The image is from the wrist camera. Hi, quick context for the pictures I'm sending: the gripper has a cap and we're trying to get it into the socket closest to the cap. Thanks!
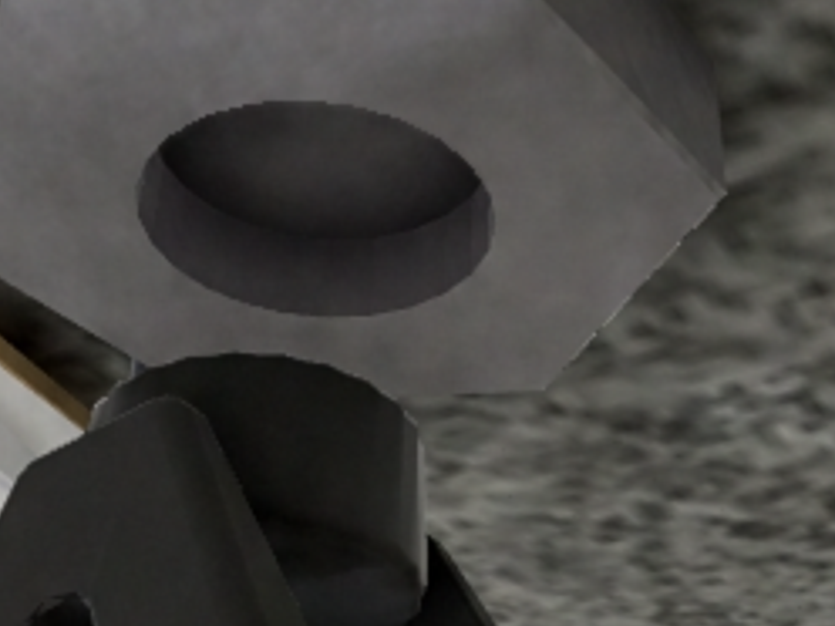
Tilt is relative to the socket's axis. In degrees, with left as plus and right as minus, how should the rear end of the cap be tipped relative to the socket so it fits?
+3°
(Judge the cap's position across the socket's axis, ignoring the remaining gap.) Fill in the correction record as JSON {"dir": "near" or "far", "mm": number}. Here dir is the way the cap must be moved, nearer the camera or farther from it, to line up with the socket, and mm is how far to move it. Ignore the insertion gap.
{"dir": "near", "mm": 8}
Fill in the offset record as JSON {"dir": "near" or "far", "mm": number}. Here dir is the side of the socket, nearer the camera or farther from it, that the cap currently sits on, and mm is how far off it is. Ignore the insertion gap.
{"dir": "far", "mm": 8}
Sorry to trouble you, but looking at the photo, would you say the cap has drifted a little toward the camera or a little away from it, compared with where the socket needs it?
away
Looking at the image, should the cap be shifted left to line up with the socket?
No
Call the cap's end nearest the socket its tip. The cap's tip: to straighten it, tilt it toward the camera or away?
Toward, by 3°.
